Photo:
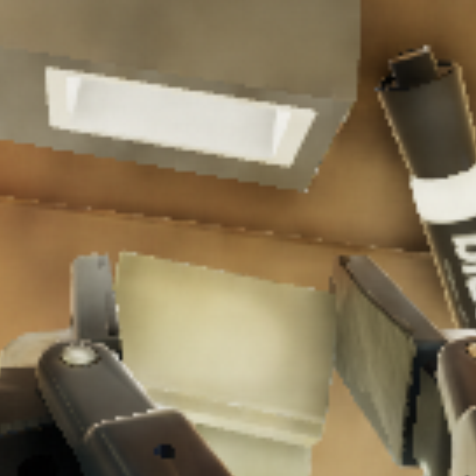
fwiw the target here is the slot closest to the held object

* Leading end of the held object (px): (223, 285)
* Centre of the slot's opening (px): (173, 119)
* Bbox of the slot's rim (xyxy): [66, 75, 292, 159]
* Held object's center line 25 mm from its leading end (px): (205, 410)
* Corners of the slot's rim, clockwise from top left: (66, 75), (292, 112), (272, 159), (69, 125)
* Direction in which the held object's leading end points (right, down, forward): [0.21, -0.86, 0.46]
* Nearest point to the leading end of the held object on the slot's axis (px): (151, 249)
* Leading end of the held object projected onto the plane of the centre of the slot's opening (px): (238, 159)
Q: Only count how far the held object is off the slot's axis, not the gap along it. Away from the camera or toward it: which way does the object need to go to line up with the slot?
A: toward
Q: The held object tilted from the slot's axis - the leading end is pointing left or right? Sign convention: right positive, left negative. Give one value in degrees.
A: 0.9
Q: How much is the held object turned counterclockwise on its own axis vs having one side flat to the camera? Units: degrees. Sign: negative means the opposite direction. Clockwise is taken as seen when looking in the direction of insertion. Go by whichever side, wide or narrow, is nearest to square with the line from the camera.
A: -5.3
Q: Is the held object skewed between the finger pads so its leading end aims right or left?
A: Right
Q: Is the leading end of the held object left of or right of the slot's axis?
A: Right
